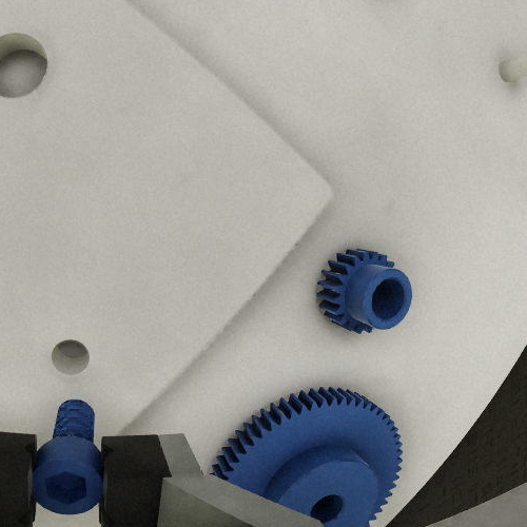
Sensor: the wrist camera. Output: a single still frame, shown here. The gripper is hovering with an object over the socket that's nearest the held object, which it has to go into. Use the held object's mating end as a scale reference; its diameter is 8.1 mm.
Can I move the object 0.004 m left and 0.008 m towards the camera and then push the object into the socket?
Not yet. Swing the object's rear end 3° towards the camera, pivoting on its leading end. Then make that move, and guide it straight in.
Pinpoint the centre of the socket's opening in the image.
(70, 357)
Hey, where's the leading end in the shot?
(76, 414)
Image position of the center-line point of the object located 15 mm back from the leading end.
(71, 449)
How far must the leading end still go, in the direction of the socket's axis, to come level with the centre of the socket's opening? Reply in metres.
0.014 m
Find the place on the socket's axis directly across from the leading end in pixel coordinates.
(65, 377)
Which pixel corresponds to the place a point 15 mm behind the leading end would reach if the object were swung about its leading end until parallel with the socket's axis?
(71, 445)
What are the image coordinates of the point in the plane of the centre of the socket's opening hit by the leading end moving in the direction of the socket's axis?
(79, 391)
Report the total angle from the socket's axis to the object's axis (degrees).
3
